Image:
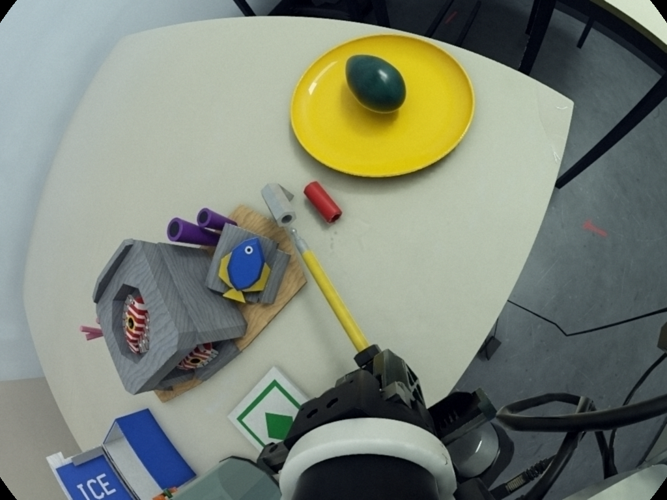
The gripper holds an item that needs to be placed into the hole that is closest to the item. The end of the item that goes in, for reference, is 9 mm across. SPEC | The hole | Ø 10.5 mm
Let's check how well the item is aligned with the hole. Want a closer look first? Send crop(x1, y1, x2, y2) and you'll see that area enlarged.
crop(230, 190, 330, 290)
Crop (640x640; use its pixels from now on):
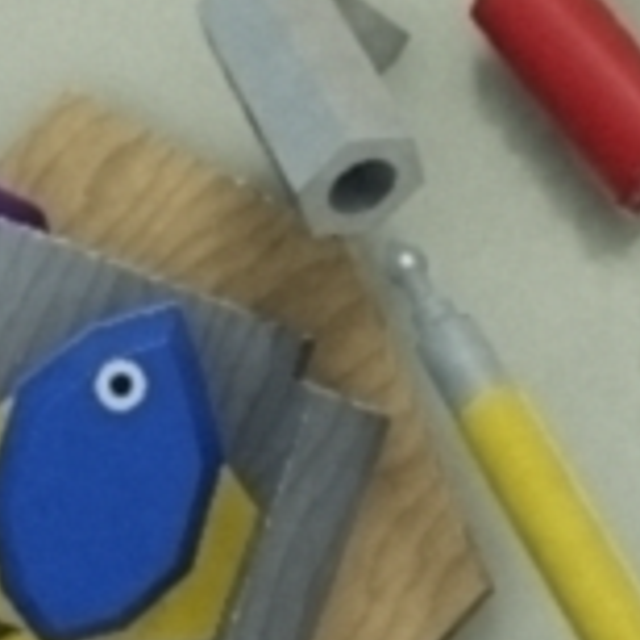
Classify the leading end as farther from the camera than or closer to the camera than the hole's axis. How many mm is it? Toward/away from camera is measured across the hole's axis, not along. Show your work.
Leading end at (392, 242), hole at (362, 187)
Gap along the axis ≈ 9.2 mm
Pushed straight in, it lands at (365, 196)
Its miss has a component of 9.4 px farther from the camera
Scale that way ≈ 4.48 px/mm
Offset = 9.4 / 4.48 = 2.1 mm
So: Farther, 2.1 mm
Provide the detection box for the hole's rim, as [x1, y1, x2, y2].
[327, 158, 397, 215]
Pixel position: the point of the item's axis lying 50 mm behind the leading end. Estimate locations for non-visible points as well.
(562, 535)
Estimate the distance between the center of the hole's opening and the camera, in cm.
24.5 cm
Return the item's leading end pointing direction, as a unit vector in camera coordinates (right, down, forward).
[-0.49, -0.74, 0.46]
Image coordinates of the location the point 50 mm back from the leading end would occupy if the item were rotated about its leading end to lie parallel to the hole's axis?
(563, 532)
